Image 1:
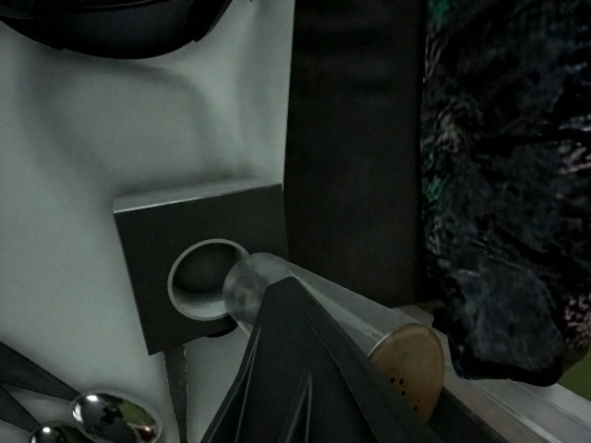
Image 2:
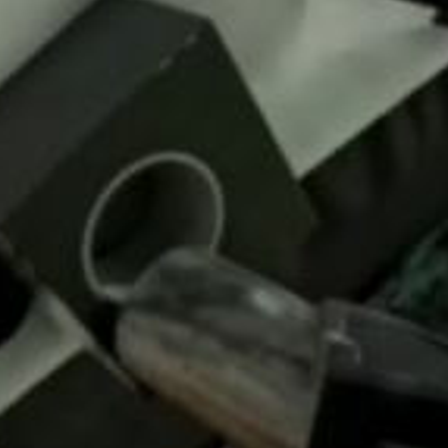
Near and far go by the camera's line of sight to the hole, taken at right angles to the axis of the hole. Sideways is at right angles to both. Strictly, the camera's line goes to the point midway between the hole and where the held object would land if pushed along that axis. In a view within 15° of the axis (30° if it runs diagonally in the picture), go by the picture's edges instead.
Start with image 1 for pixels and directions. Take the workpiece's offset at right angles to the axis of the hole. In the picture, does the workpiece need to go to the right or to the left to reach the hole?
It needs to go to the left.
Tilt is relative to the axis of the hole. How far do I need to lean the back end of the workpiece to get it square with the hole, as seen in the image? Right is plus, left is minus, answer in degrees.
-4°
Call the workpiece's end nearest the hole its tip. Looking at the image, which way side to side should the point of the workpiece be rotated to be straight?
Right
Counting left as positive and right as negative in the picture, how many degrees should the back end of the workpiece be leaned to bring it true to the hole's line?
4°
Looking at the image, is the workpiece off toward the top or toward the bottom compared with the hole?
It's off toward the bottom of the image.
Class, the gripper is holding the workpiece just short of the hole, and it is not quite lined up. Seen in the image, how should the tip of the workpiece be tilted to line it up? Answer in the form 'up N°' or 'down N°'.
up 5°
